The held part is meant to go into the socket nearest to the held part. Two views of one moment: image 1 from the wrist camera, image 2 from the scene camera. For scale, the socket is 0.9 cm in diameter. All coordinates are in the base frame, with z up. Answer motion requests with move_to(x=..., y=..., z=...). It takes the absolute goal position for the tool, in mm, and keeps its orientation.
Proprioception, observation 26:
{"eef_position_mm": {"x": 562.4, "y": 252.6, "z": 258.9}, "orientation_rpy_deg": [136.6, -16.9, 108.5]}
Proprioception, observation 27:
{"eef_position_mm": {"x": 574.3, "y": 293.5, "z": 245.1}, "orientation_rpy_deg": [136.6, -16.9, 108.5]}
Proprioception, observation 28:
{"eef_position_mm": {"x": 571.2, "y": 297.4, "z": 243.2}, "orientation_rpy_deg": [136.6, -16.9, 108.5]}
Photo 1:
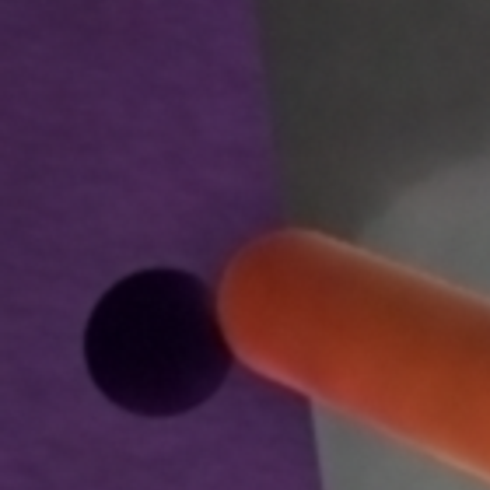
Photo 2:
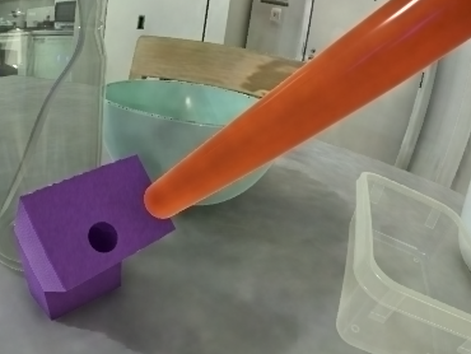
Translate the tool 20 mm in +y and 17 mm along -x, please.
move_to(x=554.2, y=317.4, z=243.2)
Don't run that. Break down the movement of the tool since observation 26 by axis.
{"x": 8.8, "y": 44.8, "z": -15.7}
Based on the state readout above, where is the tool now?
{"x": 571.2, "y": 297.4, "z": 243.2}
